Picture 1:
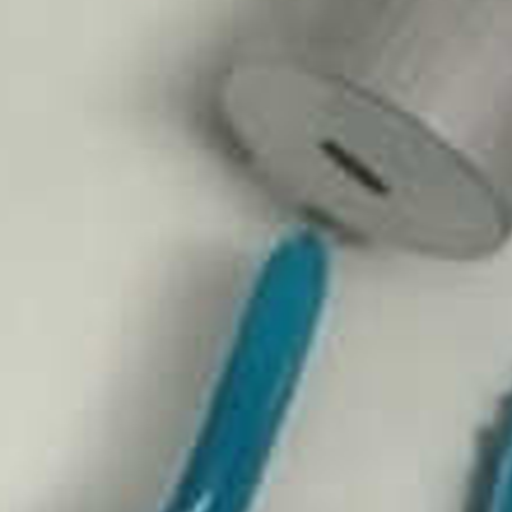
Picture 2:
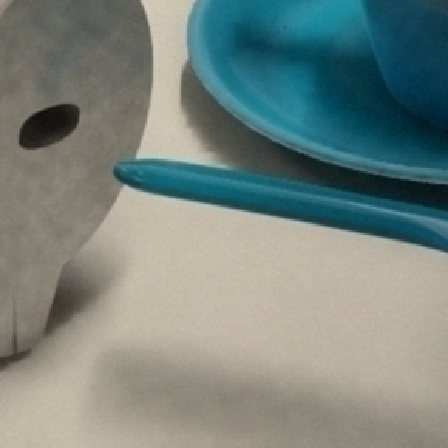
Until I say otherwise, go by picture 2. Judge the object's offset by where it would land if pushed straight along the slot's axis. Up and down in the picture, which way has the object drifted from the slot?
Down
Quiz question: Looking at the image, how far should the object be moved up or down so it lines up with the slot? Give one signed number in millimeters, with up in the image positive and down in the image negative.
+2.4 mm
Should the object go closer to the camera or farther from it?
Closer
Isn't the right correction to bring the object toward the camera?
Yes
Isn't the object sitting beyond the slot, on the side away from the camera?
Yes
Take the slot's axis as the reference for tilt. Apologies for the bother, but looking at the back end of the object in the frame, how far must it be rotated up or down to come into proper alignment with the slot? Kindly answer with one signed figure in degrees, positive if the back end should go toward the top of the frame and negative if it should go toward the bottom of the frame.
-9°
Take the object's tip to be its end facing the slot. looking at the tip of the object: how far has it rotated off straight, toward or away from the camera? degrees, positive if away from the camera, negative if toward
-9°
